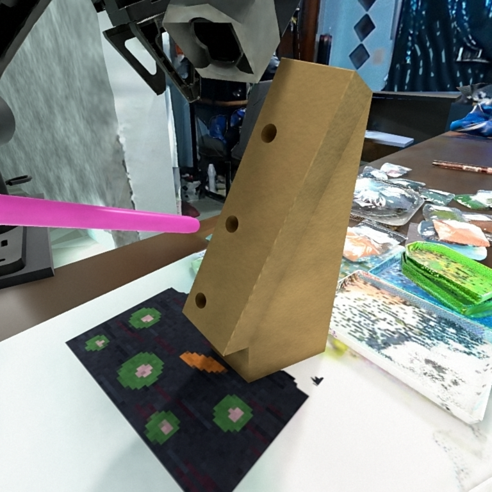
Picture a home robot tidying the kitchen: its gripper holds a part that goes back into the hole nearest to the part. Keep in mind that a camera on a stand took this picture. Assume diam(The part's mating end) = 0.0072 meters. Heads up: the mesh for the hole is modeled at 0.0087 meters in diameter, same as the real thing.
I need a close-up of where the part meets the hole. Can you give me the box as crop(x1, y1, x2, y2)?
crop(130, 170, 280, 320)
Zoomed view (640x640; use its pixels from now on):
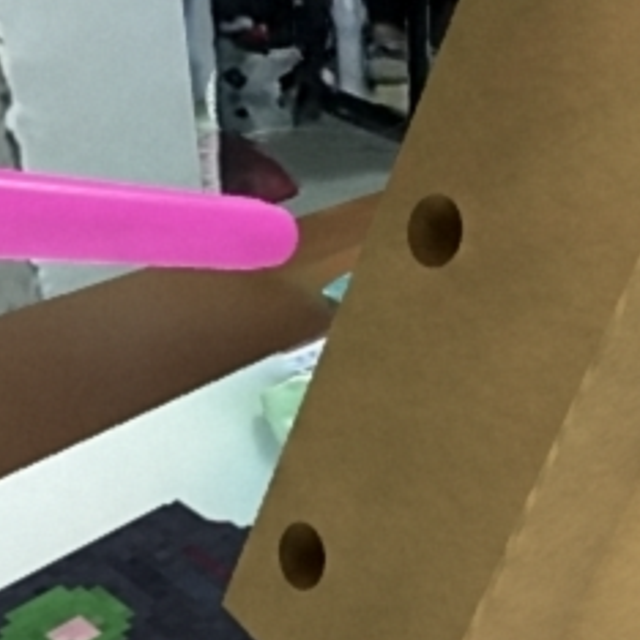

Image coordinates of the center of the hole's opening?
(434, 231)

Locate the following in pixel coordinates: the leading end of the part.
(274, 236)

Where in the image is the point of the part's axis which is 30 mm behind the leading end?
(46, 218)

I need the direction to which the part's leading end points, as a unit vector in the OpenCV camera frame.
[0.49, -0.01, 0.87]

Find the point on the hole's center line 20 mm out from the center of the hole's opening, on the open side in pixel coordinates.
(307, 216)

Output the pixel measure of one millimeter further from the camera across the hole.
6.3

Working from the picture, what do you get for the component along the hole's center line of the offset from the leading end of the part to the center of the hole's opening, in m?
0.0240 m

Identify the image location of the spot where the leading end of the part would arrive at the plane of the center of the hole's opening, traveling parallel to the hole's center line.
(431, 251)

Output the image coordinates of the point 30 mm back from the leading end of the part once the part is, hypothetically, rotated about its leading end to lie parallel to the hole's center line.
(7, 210)

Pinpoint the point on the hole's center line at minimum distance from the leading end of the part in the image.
(278, 213)

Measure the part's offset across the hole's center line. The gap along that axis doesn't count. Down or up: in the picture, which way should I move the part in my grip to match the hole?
up

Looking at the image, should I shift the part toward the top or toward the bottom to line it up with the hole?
Shift it toward the top of the image.

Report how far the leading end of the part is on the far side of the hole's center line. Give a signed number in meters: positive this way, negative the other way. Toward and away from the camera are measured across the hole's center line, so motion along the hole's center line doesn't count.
0.0002

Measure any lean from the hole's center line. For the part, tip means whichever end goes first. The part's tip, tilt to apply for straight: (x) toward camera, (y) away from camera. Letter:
x

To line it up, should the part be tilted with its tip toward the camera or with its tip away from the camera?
Tilt it 10° with its tip toward the camera.
